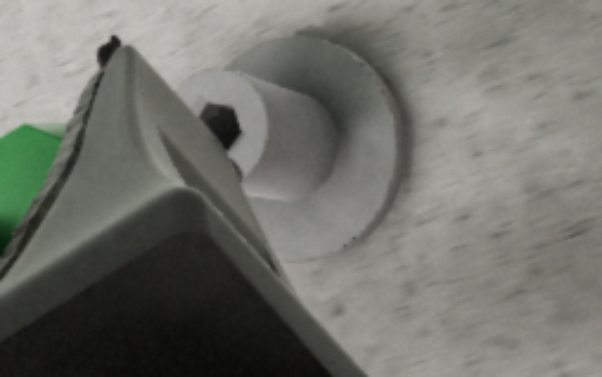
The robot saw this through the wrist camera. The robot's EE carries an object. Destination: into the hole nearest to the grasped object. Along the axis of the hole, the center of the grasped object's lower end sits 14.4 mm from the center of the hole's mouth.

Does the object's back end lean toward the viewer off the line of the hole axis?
yes

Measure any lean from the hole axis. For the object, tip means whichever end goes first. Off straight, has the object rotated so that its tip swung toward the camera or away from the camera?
Away from the camera

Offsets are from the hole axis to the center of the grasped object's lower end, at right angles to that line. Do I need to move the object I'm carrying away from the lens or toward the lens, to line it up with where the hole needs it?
I need to move it away from the lens.

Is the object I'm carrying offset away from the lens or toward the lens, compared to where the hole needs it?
It's offset toward the lens.

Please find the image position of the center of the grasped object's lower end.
(234,176)

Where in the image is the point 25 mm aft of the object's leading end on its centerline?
(180,183)

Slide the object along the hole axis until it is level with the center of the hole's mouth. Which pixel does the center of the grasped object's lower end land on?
(271,182)
